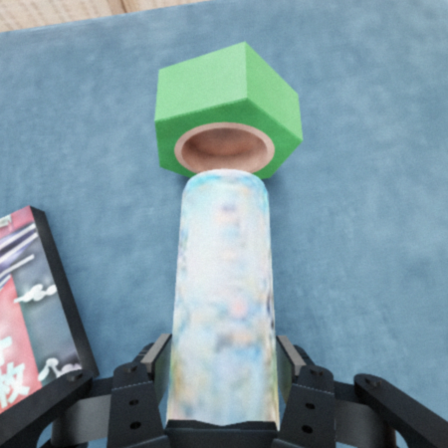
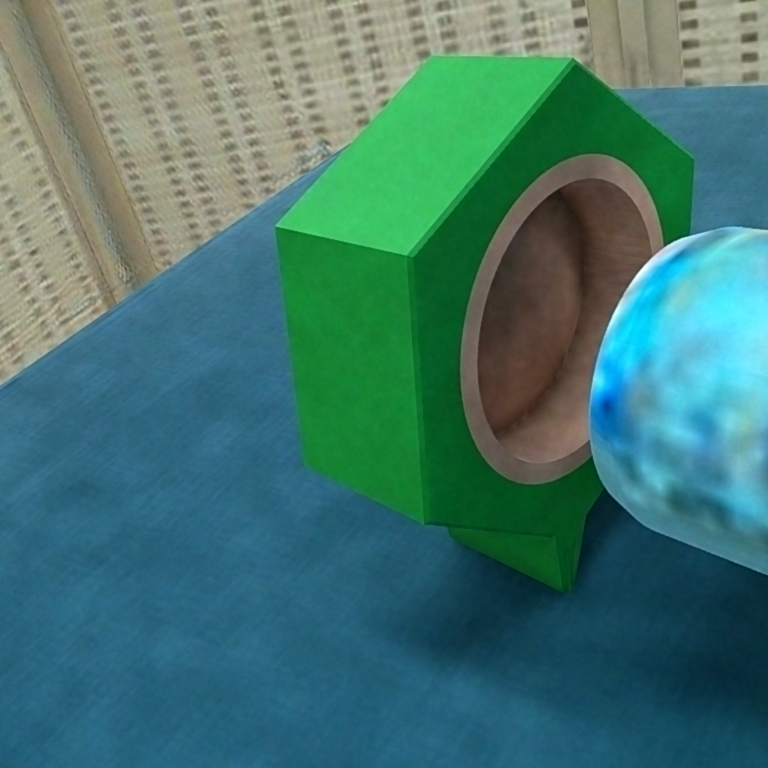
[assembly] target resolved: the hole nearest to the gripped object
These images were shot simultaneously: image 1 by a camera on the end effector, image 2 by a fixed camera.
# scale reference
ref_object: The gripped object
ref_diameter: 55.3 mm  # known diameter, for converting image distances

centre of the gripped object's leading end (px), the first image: (225, 188)
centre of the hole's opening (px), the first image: (224, 155)
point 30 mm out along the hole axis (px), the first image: (224, 198)
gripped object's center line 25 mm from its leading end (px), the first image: (224, 224)
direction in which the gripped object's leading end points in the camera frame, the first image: [0.01, -0.96, 0.30]
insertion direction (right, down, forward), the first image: [0.00, -0.96, 0.27]
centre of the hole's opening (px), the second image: (573, 325)
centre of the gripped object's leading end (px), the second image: (671, 374)
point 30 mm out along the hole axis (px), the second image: (716, 361)
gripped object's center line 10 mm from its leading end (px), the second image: (722, 387)
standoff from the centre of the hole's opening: 20.6 mm
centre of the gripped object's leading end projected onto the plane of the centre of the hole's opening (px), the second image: (578, 349)
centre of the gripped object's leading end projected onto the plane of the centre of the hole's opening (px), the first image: (225, 160)
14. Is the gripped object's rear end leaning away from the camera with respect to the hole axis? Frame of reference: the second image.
no
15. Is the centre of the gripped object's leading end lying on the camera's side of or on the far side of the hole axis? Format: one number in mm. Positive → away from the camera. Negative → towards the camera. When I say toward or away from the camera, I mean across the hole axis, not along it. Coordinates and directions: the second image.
4.1
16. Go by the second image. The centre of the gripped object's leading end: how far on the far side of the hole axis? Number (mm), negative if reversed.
4.1
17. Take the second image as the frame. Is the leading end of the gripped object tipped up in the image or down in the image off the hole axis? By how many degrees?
0.9° down
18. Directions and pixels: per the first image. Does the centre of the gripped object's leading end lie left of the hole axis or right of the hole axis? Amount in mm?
0.5 mm right
